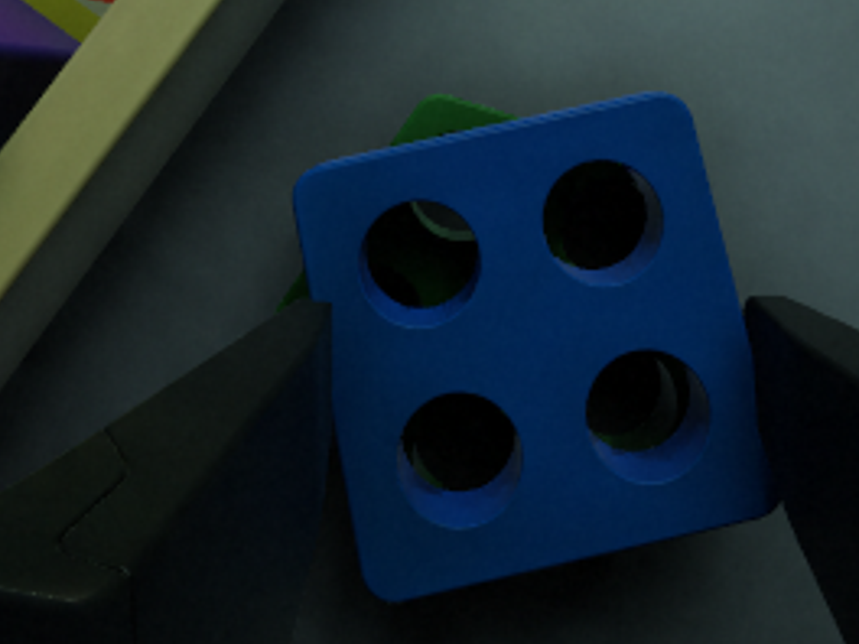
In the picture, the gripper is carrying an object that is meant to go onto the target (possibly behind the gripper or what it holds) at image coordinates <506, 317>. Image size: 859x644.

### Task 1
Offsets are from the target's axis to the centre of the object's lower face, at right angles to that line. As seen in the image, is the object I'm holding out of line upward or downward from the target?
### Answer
upward
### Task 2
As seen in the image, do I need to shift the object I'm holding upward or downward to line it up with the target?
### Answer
downward
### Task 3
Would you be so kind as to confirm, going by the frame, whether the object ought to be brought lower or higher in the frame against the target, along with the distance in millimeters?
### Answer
Lower, 0.7 mm
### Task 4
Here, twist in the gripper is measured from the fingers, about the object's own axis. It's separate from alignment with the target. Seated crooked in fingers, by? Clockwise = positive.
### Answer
-12°
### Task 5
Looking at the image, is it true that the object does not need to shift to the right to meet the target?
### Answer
Yes
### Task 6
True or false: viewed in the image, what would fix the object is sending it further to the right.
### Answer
False
